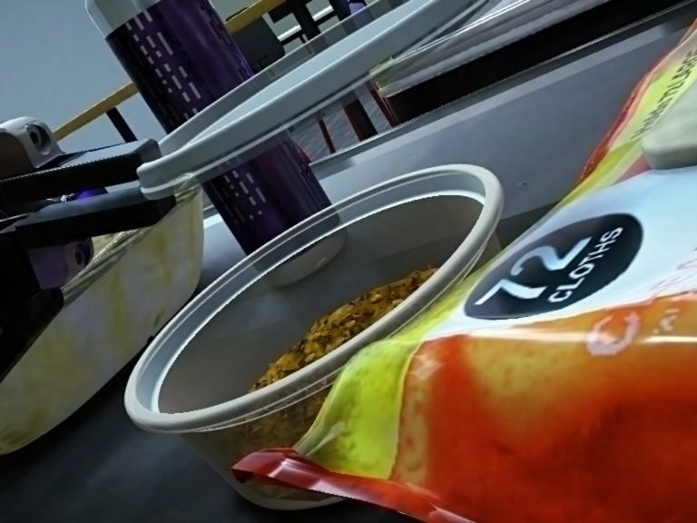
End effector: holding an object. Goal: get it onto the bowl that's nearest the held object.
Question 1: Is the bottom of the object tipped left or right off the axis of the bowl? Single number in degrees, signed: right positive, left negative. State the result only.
1
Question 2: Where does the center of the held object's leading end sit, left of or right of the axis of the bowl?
right
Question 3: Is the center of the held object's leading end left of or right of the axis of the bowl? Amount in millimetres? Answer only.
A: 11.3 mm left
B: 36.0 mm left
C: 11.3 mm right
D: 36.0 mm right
D
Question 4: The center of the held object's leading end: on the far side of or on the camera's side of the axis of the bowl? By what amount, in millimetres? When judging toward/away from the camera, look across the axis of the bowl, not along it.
11.7 mm to the far side
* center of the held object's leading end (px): (334, 74)
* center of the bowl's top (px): (304, 276)
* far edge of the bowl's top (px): (290, 227)
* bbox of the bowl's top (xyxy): [121, 162, 498, 422]
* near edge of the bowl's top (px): (328, 361)
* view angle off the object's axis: 84°
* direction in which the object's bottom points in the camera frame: [0.50, 0.81, 0.31]
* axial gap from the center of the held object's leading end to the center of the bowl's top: 41.7 mm
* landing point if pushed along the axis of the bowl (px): (406, 201)
